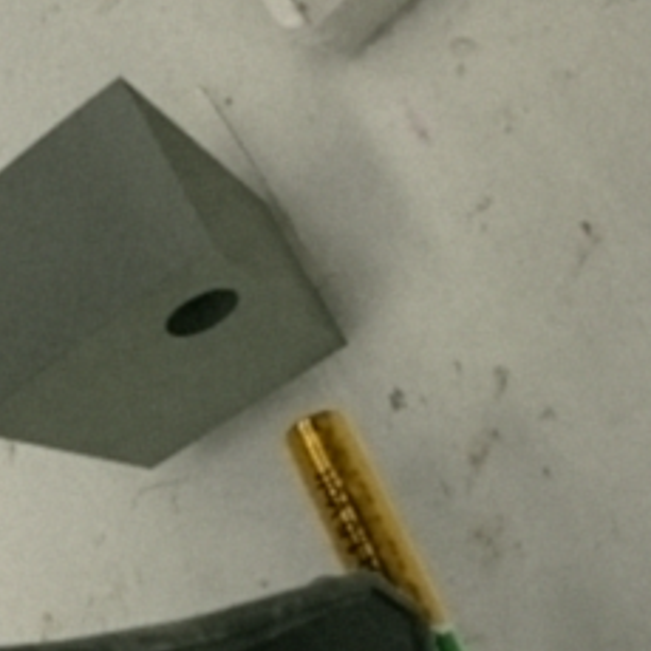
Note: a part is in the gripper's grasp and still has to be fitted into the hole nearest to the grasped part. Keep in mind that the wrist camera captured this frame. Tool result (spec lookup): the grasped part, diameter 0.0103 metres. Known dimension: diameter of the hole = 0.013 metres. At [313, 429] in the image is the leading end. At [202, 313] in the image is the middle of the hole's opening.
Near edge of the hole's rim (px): [193, 297]
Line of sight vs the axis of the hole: 64°
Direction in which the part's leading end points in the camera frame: [-0.37, -0.85, 0.38]
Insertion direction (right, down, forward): [-0.43, -0.87, 0.22]

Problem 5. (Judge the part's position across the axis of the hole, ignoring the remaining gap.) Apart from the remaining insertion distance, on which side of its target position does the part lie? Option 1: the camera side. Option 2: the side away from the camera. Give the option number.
1

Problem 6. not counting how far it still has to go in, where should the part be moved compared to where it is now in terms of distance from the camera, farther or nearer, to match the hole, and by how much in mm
farther, 5.5 mm
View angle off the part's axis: 63°

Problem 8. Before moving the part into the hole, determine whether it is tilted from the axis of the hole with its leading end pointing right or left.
Right

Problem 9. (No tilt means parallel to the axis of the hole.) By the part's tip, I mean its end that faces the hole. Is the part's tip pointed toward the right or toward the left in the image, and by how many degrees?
Toward the right, 2°
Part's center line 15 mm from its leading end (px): [356, 515]

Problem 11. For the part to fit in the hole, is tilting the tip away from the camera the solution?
No

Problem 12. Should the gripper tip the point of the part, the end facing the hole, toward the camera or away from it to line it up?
Toward the camera
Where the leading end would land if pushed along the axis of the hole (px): [234, 279]
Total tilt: 10°
